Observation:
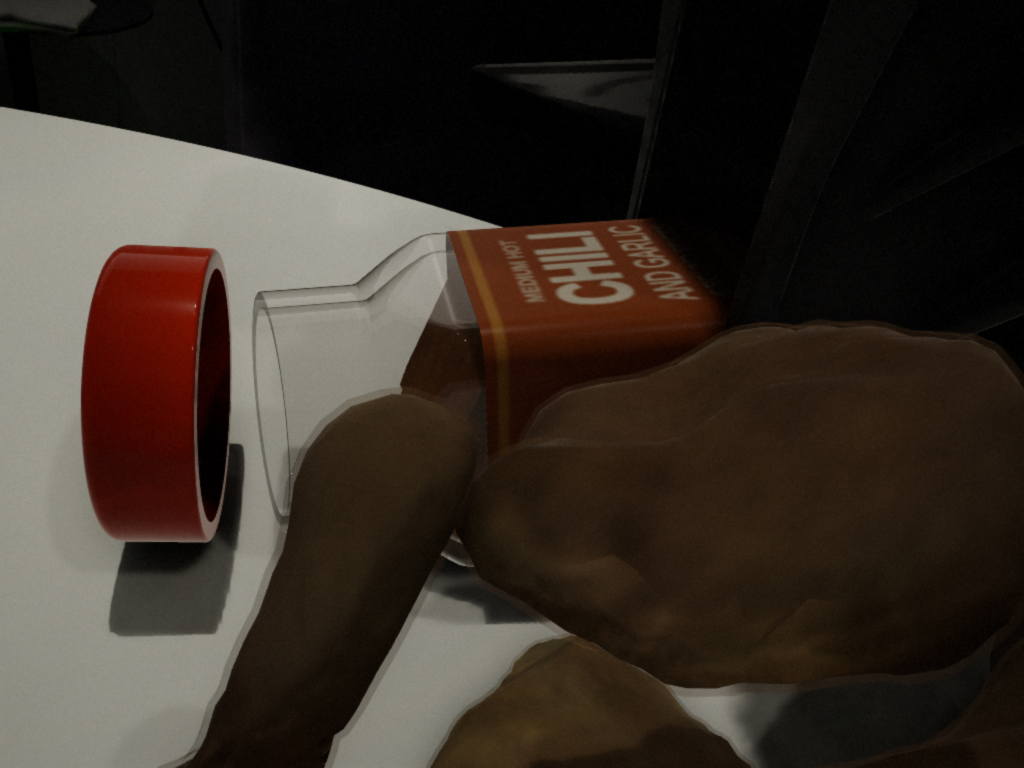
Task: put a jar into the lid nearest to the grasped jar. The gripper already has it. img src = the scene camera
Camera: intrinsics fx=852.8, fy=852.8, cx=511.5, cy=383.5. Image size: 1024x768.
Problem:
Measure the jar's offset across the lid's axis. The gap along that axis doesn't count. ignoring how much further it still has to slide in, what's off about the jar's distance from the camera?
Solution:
it's too far
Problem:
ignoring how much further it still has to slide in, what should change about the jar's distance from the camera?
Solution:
make it closer
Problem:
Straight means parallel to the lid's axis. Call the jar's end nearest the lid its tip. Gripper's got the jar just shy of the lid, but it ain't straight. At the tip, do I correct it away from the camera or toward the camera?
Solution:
Toward
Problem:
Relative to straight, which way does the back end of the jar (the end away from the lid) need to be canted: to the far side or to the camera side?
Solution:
Far side
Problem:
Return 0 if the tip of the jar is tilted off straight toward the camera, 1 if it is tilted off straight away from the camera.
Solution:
1
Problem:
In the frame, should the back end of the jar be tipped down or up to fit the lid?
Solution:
down
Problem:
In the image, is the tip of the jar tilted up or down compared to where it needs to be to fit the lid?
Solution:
down
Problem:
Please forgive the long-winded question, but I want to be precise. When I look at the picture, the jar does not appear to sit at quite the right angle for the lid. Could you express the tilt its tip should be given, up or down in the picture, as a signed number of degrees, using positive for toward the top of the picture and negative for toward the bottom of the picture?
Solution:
+7°
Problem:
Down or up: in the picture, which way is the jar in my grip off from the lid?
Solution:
down
